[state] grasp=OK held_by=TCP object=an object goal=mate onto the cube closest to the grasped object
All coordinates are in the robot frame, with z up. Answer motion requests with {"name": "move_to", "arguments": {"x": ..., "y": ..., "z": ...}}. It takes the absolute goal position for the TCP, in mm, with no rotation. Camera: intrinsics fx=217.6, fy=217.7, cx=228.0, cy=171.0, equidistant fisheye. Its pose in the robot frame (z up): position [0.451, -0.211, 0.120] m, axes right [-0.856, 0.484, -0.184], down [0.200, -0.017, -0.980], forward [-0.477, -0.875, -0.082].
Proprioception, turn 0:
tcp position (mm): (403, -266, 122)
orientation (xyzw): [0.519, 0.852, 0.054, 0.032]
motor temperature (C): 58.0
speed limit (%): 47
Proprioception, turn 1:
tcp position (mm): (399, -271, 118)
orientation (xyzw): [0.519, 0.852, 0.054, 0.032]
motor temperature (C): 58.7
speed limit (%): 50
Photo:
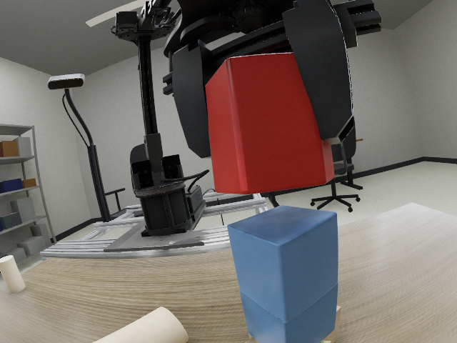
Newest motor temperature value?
58.7 C
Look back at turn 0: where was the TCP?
(403, -266, 122)
